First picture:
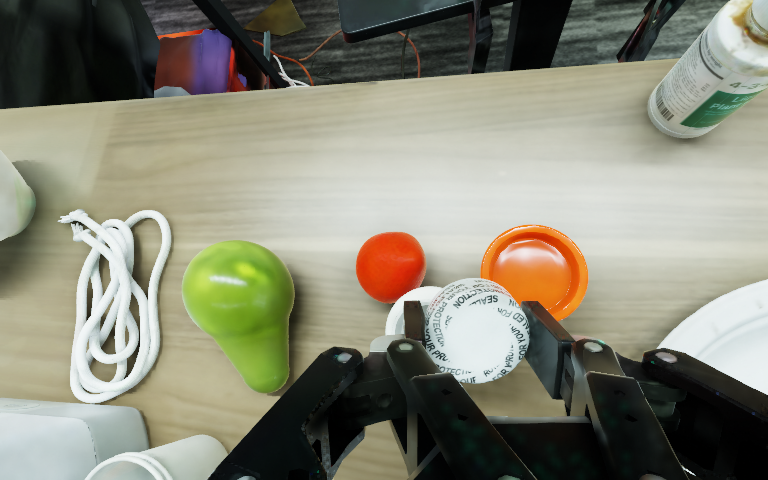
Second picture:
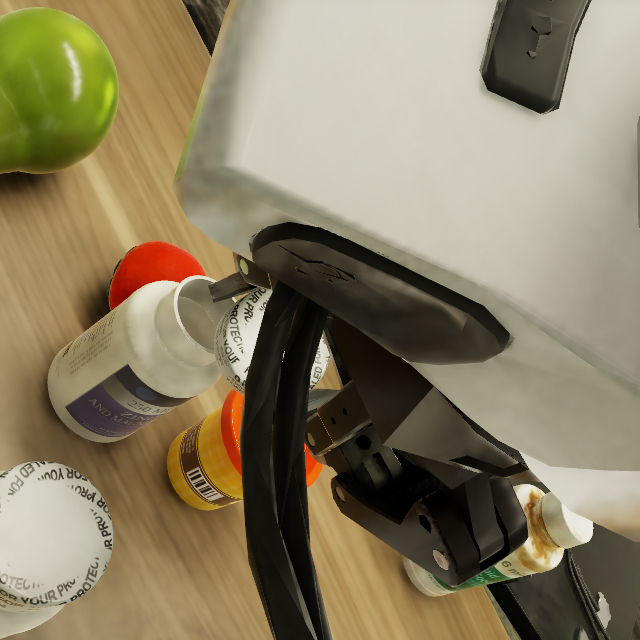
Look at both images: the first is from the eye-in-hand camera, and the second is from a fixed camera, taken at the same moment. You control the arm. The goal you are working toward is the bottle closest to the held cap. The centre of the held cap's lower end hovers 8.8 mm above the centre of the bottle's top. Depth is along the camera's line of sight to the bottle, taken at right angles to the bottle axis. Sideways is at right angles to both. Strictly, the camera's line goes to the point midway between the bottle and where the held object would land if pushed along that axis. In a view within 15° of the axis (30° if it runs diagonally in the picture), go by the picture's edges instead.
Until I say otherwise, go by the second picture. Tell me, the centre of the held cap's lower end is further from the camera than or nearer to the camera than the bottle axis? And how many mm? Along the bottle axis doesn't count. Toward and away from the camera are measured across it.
4.9 mm further
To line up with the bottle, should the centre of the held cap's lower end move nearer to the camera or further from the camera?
Nearer
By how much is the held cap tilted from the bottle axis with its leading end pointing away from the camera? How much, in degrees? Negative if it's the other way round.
26.8
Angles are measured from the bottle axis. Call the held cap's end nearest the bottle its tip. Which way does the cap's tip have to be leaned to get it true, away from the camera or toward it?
Toward
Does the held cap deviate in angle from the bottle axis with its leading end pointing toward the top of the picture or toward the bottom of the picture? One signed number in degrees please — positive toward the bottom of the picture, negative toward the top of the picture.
-5.9
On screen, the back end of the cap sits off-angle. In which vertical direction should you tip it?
Up
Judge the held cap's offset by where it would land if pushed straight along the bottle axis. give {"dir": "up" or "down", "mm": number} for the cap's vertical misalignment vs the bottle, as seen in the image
{"dir": "down", "mm": 20.5}
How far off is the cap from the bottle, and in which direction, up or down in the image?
20.5 mm down
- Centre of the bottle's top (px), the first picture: [426, 334]
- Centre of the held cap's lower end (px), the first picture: [471, 319]
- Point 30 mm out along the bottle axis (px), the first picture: [418, 339]
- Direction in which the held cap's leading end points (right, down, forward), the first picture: [0.04, -0.27, 0.96]
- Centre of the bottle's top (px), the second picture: [210, 314]
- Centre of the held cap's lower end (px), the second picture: [263, 347]
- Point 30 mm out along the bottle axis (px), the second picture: [262, 279]
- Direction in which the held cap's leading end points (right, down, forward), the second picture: [-0.42, 0.10, 0.90]
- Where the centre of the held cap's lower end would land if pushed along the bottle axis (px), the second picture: [248, 356]
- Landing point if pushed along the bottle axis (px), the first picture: [471, 319]
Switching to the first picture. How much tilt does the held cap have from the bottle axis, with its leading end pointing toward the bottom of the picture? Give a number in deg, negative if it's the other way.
-25.9
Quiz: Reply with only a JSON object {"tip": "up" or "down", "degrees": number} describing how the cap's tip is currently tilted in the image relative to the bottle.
{"tip": "up", "degrees": 25.9}
